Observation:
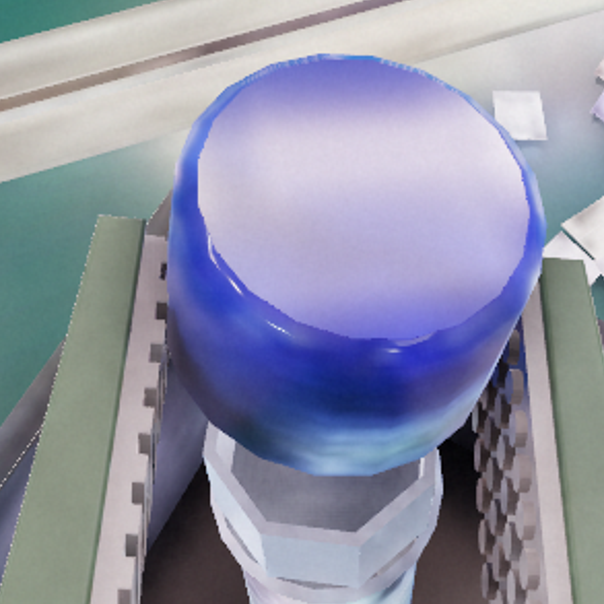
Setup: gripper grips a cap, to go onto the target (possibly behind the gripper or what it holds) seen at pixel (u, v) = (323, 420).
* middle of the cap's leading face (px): x=329, y=309
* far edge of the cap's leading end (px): x=322, y=170
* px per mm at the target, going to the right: 8.5
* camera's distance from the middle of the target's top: 15.7 cm
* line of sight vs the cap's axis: 31 degrees
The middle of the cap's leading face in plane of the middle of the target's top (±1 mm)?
no
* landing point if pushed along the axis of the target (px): x=332, y=406
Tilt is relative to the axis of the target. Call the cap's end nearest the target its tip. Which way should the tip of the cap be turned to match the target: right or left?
Right
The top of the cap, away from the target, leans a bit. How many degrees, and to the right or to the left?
9° to the right
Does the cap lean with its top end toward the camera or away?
away
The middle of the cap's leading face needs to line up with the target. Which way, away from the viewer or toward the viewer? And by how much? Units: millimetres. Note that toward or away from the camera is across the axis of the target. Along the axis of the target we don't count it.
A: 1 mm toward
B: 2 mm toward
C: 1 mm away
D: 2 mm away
B
